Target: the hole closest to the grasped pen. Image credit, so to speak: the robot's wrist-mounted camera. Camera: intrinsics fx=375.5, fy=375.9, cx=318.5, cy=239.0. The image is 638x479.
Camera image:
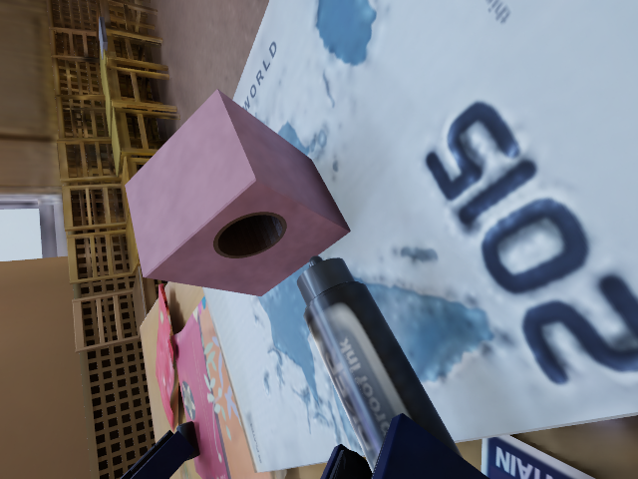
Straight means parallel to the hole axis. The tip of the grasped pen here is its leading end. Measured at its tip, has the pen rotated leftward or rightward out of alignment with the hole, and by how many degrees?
Leftward, 2°
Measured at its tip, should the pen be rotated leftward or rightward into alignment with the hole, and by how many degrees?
Rightward, 2°
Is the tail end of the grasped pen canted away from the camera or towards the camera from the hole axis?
Away
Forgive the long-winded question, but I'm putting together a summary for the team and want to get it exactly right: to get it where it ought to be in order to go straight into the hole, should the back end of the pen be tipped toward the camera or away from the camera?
Toward
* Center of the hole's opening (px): (251, 236)
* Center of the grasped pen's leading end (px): (312, 256)
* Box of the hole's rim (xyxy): [217, 214, 282, 255]
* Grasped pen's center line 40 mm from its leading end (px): (375, 381)
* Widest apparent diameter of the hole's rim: 68 px
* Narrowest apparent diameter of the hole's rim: 36 px
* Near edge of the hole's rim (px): (241, 219)
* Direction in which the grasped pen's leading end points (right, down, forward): [-0.42, -0.79, 0.44]
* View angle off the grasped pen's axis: 66°
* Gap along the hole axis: 15.7 mm
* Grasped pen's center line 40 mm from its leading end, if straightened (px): (371, 383)
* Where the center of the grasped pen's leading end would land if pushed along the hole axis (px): (294, 217)
